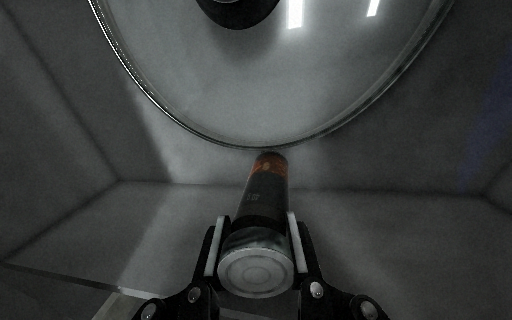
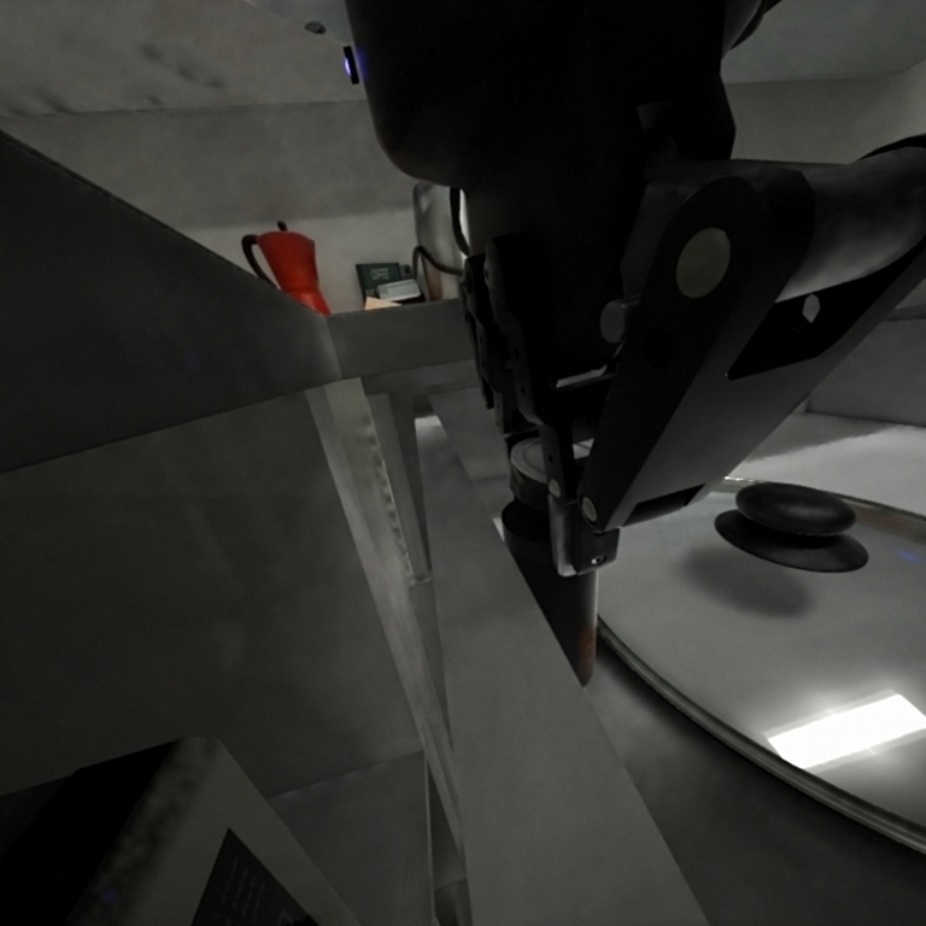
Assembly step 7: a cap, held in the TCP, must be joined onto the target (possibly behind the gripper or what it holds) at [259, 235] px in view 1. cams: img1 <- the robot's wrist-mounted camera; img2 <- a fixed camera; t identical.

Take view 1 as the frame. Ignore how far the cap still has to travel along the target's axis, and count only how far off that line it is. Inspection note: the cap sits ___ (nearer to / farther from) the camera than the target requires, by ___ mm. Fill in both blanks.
Nearer to, 4 mm

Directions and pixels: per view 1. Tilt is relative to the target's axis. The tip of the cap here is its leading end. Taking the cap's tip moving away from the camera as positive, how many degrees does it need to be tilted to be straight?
-8°

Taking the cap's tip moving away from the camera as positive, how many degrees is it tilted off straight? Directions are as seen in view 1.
8°

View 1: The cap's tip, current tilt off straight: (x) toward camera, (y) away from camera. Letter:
y

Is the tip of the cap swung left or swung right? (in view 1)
It's swung left.

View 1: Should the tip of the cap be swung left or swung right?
It should be swung right.
